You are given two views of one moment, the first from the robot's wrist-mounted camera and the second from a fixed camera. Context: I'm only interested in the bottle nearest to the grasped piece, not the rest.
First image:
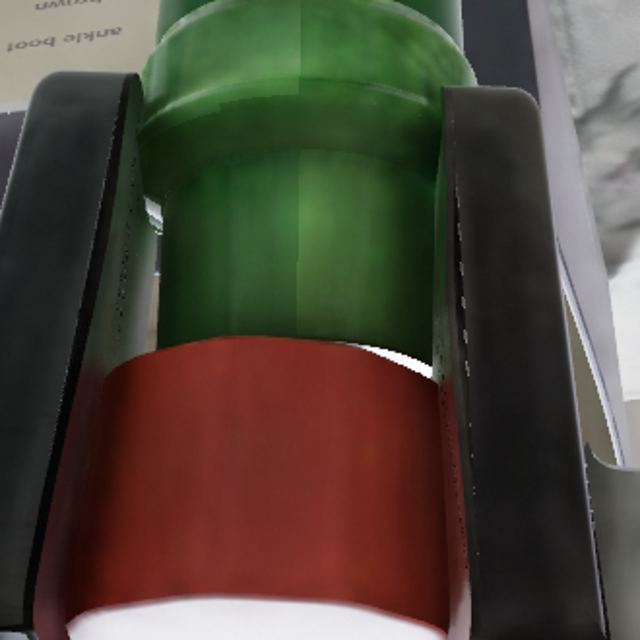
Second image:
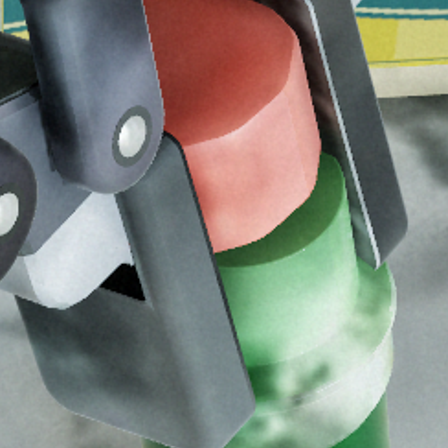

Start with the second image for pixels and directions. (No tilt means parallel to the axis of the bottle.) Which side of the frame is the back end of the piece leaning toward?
Left
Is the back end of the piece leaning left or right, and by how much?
Left, 5°
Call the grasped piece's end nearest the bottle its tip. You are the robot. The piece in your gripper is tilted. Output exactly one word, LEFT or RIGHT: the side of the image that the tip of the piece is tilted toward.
RIGHT
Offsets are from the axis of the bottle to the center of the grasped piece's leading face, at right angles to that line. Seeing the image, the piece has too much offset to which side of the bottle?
The left
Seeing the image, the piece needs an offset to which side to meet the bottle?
The right
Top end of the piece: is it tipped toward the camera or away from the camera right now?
away
